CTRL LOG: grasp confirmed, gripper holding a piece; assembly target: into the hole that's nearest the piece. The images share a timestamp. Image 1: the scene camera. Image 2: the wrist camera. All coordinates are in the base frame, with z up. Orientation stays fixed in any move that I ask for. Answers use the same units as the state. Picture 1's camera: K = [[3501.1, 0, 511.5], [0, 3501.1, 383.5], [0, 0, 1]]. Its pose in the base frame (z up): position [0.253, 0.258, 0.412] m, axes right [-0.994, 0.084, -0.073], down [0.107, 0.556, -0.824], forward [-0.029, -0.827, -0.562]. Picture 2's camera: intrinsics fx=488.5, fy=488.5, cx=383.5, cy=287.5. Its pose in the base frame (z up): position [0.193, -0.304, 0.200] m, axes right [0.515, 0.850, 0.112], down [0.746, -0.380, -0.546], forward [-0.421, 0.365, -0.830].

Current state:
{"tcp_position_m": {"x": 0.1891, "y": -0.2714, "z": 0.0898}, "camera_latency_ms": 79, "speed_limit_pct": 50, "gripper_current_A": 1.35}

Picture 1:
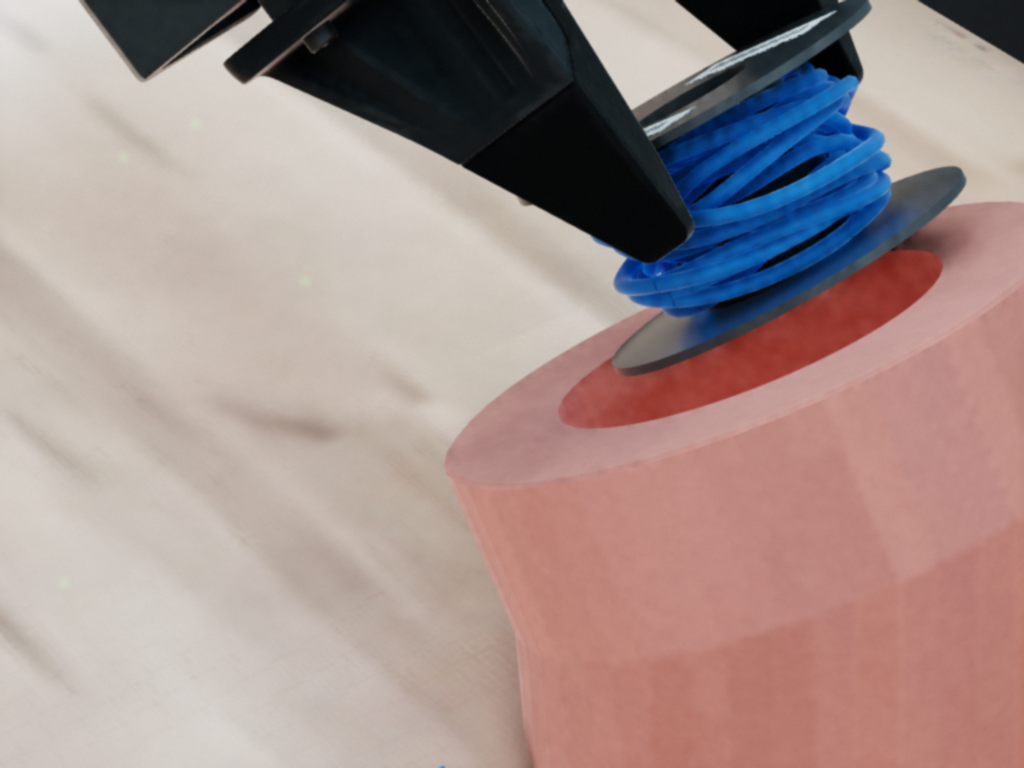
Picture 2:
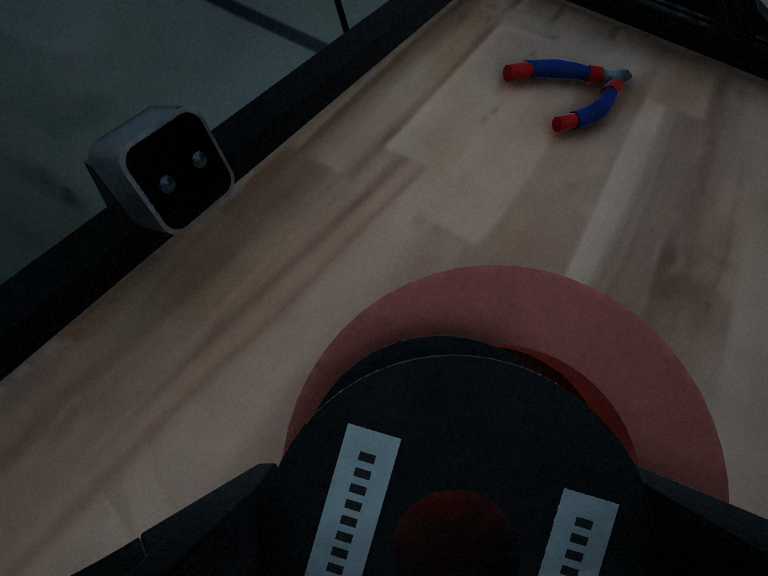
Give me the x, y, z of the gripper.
{"x": 0.1891, "y": -0.2714, "z": 0.0898}
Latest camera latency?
79 ms
